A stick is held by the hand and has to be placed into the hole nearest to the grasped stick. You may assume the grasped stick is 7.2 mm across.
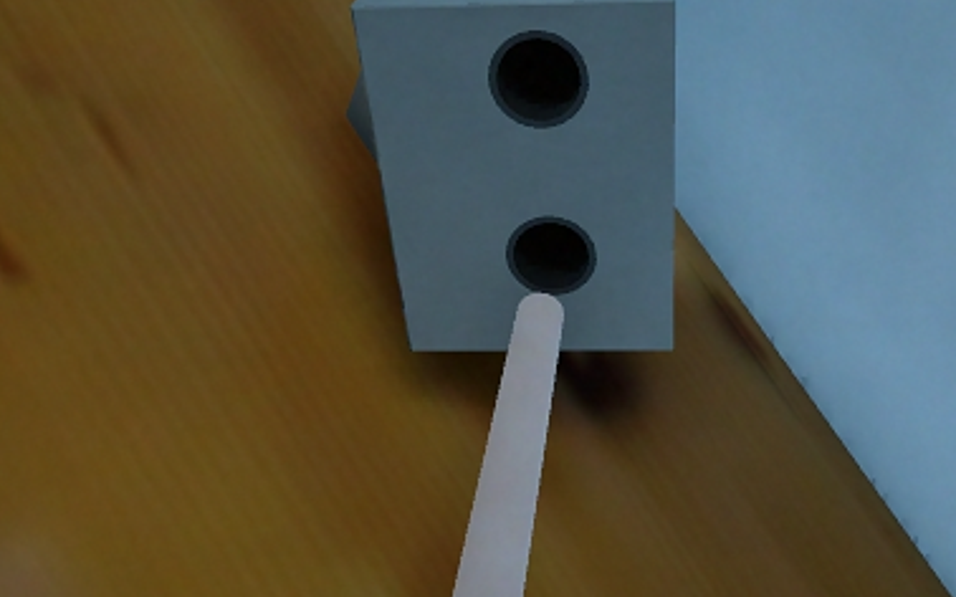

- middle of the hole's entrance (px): (551, 256)
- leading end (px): (540, 311)
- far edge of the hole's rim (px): (545, 288)
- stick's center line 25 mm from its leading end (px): (523, 403)
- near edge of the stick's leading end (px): (544, 291)
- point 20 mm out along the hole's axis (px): (540, 320)
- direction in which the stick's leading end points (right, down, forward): [0.05, -0.53, 0.85]
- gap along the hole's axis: 20.7 mm
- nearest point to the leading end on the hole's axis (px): (539, 323)
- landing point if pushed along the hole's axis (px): (552, 246)
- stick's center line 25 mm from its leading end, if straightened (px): (523, 412)

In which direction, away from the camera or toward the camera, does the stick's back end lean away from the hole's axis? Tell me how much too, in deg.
toward, 4°

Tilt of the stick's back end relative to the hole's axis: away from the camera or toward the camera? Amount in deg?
toward, 4°

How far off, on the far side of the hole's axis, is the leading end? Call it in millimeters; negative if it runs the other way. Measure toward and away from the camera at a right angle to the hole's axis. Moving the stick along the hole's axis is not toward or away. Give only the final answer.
-2.1

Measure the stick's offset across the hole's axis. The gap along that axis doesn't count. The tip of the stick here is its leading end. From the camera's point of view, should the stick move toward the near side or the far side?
Toward the far side.
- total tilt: 4°
